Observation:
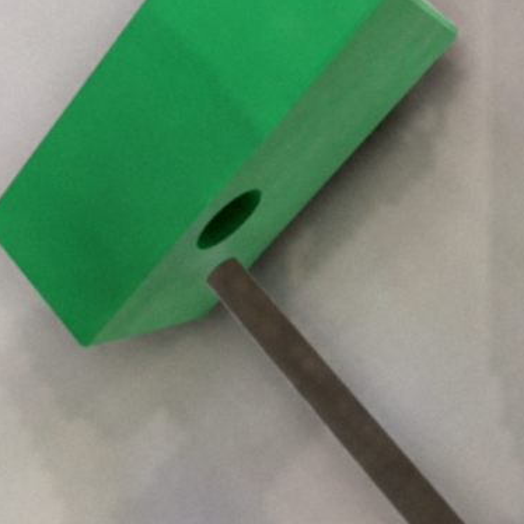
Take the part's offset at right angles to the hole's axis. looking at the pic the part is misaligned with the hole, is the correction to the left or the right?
to the right
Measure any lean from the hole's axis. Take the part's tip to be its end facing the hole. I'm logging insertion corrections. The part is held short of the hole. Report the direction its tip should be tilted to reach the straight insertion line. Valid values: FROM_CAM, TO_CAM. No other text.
TO_CAM
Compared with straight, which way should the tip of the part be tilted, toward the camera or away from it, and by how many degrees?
Toward the camera, 4°
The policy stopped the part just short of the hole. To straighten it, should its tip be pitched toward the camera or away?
Its tip should be pitched toward the camera.
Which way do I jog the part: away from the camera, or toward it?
away
